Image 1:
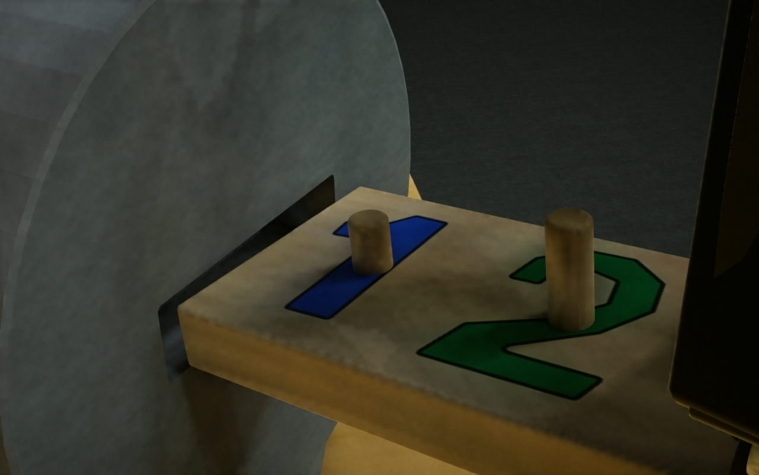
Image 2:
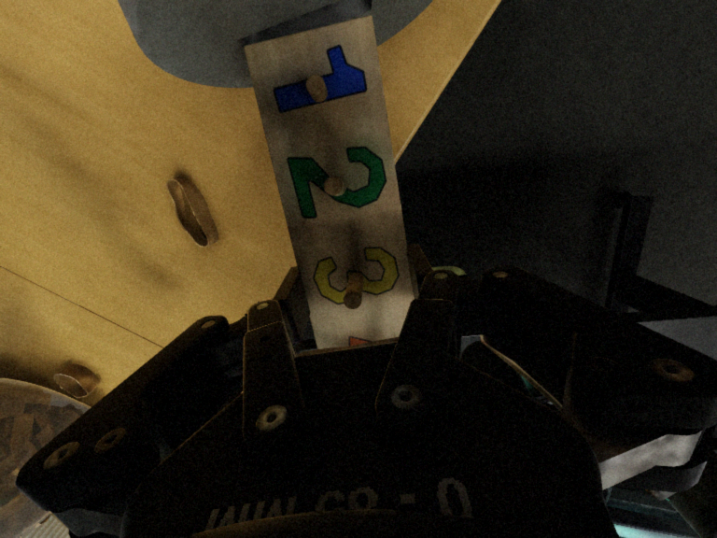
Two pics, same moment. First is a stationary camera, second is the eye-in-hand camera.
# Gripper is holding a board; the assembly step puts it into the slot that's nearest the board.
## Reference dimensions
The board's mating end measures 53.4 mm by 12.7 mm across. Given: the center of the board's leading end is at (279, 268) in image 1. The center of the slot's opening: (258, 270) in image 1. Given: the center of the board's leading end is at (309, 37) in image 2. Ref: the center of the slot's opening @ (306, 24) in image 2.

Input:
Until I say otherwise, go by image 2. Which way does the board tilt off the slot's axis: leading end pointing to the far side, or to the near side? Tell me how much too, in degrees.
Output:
Far side, 5°

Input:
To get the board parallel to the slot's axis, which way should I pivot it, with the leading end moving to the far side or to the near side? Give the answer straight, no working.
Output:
Near side

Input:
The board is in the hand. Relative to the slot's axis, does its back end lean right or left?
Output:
Left

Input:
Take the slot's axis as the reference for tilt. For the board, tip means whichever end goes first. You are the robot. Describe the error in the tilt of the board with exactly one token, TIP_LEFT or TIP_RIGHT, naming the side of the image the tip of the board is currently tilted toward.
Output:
TIP_RIGHT

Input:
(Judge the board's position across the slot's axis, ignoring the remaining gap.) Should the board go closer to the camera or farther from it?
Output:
Farther

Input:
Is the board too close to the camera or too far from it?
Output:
Too close
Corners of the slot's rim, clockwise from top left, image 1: (157, 308), (333, 172), (337, 240), (168, 384)
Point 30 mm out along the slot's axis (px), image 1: (391, 311)
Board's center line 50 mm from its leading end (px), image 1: (506, 334)
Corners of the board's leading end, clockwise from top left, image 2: (242, 44), (372, 13), (371, 31), (254, 59)
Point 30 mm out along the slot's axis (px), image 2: (329, 102)
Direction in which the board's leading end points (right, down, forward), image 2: [-0.19, -0.96, -0.23]
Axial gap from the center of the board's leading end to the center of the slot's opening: 5.5 mm
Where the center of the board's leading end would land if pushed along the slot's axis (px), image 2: (304, 22)
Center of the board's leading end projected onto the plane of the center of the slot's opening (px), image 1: (256, 261)

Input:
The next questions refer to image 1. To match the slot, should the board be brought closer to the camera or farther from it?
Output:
Farther

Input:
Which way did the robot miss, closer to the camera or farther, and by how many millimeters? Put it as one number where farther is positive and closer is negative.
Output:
-1.5 mm
